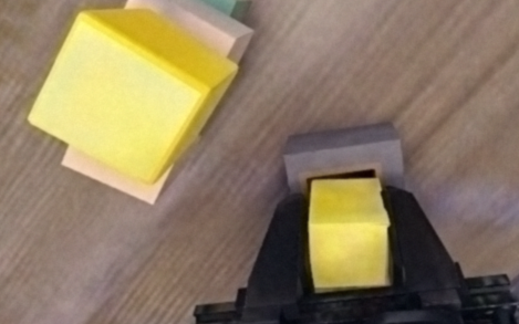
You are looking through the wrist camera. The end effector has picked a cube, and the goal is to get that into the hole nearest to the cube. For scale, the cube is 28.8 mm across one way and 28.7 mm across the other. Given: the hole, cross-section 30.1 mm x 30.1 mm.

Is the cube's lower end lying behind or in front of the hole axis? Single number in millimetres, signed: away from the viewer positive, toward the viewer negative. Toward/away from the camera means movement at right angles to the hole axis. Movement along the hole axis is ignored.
1
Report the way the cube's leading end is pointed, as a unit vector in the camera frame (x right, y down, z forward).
[-0.04, -0.37, 0.93]
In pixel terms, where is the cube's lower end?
[345, 206]
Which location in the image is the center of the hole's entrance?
[344, 203]
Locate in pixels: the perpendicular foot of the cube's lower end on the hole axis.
[345, 205]
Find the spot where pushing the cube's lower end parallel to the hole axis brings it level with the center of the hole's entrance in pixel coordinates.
[345, 205]
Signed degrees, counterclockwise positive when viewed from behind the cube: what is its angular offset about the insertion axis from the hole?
-7
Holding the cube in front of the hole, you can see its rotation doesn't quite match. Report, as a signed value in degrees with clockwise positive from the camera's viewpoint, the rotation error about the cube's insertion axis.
+7 degrees
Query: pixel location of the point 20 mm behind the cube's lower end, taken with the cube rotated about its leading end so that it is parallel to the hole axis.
[348, 234]
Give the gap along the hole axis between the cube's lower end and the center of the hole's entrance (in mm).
1
